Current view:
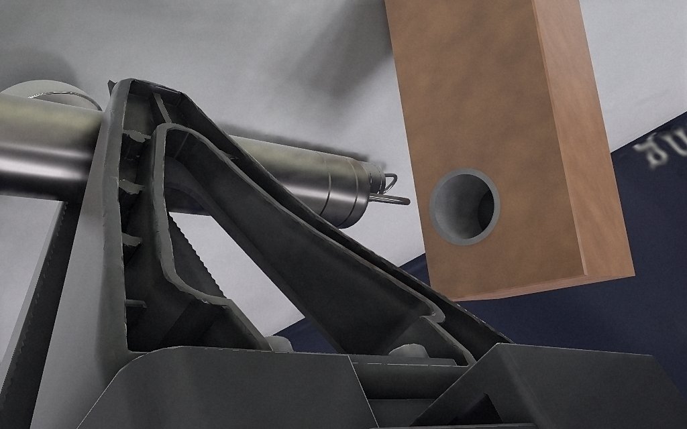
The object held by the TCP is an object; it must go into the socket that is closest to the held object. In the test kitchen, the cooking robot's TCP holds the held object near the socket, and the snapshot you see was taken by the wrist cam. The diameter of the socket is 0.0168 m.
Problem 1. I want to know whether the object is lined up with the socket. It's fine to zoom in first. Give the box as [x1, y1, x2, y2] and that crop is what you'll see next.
[210, 40, 540, 370]
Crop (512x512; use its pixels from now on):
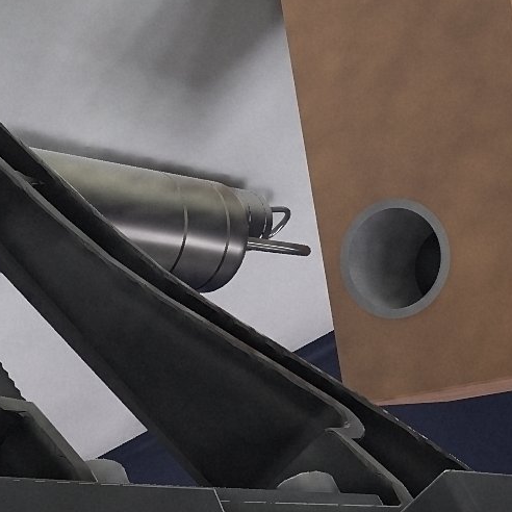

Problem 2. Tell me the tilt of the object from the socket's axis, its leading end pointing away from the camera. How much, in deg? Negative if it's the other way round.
-13

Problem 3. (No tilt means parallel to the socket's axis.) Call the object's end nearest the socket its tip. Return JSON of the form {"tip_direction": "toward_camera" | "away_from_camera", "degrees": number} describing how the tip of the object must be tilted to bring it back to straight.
{"tip_direction": "away_from_camera", "degrees": 13}

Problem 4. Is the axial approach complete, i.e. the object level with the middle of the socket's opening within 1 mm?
No
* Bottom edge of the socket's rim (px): [385, 308]
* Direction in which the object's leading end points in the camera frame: [0.72, 0.09, 0.69]

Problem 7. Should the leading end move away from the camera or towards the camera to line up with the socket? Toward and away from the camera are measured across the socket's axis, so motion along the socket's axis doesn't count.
Towards
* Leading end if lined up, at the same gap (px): [299, 243]
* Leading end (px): [294, 250]
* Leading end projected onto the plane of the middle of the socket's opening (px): [388, 264]
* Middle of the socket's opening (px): [393, 258]
